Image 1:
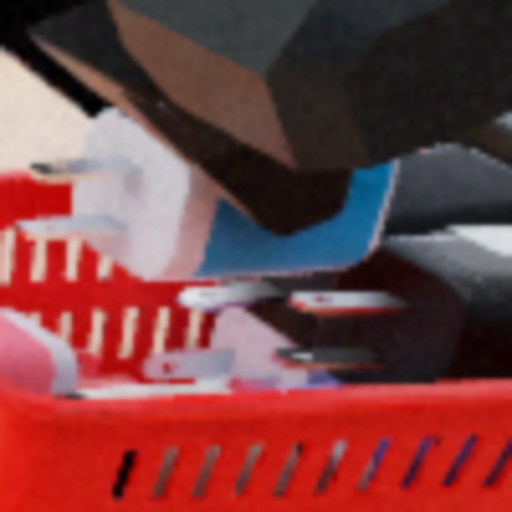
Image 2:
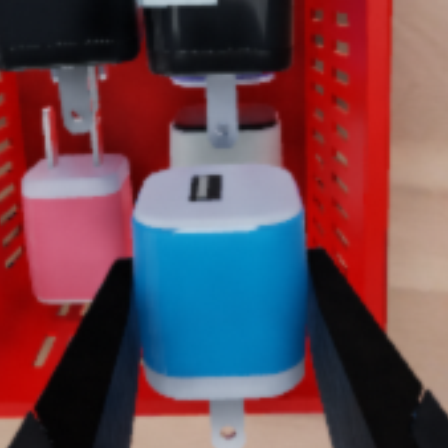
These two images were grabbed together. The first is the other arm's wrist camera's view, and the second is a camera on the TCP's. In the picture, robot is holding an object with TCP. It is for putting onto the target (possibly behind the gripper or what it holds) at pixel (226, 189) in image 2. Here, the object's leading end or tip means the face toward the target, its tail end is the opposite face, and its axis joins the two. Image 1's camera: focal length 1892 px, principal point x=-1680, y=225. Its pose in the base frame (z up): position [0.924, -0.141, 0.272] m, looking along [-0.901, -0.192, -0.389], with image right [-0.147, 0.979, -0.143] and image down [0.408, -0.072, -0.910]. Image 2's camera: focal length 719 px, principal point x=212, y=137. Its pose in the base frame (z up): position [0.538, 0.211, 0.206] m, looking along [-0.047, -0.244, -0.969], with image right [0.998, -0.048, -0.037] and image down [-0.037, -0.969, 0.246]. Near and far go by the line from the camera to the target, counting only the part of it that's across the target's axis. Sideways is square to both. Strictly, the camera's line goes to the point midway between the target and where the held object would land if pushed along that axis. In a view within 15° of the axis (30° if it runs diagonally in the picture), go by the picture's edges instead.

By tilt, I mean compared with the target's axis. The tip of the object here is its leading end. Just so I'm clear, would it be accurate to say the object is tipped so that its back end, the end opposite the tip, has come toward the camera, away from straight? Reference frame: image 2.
No
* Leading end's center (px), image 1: x=210, y=258
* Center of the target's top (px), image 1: x=169, y=405
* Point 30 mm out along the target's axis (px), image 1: x=205, y=274
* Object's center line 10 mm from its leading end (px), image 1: x=220, y=212
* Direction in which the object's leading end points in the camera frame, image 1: [0.20, 0.90, 0.39]
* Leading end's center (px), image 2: x=222, y=238
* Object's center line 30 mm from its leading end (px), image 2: x=220, y=315
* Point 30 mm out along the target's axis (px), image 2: x=223, y=233
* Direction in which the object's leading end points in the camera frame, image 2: [0.02, -0.30, 0.95]
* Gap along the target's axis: 33.4 mm
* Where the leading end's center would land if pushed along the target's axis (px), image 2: x=225, y=187
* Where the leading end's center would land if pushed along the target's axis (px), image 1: x=170, y=404
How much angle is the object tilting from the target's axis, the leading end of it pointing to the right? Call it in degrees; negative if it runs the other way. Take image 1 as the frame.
2
